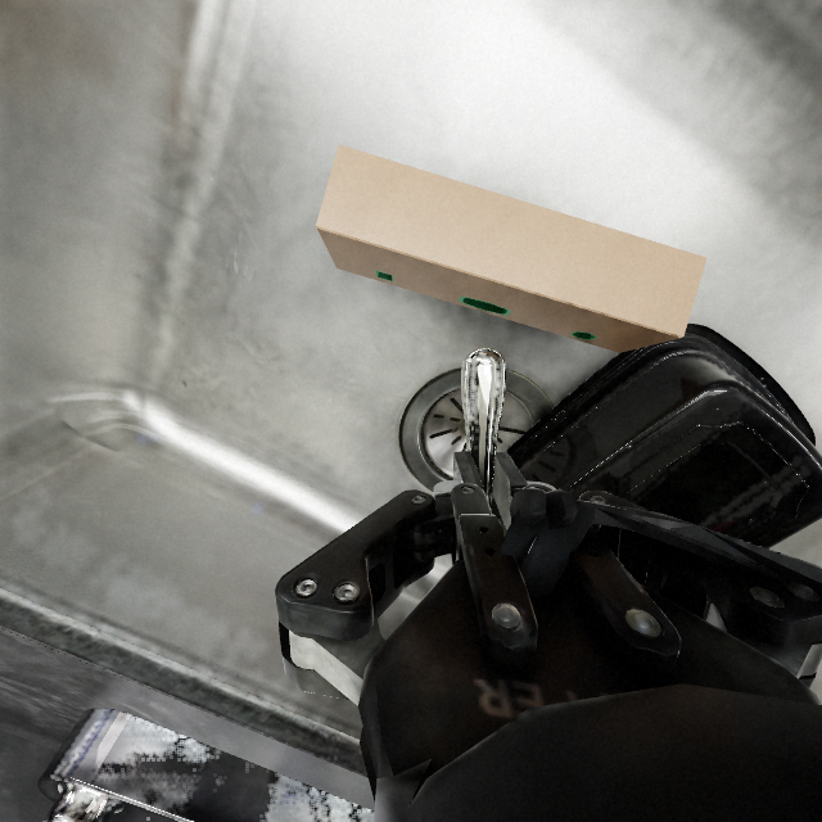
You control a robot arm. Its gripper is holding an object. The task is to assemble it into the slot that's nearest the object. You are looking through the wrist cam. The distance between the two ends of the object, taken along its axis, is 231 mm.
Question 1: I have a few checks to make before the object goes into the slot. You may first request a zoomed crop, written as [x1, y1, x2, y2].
[340, 240, 620, 520]
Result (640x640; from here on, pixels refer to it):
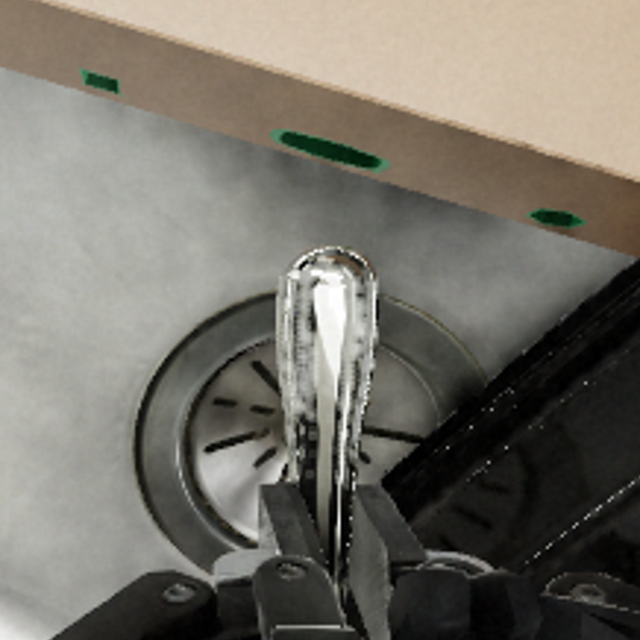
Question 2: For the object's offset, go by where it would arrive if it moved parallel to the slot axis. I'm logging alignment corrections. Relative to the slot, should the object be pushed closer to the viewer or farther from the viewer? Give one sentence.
It should be pushed farther from the viewer.
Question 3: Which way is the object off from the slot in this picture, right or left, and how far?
Right, 5.1 mm
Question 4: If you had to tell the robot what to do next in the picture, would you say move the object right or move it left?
I'd say move it left.
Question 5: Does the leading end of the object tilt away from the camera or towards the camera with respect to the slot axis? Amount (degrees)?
8° towards
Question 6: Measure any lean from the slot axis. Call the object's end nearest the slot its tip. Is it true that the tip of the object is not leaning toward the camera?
No
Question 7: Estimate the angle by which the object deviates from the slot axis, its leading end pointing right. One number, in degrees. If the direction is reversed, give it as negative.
-15
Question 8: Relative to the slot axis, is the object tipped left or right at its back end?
Right
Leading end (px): [329, 243]
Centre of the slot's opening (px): [330, 150]
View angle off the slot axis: 71°
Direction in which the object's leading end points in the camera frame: [0.01, -0.99, -0.11]
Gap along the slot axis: 20.0 mm
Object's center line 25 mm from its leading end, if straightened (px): [294, 361]
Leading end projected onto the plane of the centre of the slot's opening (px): [356, 149]
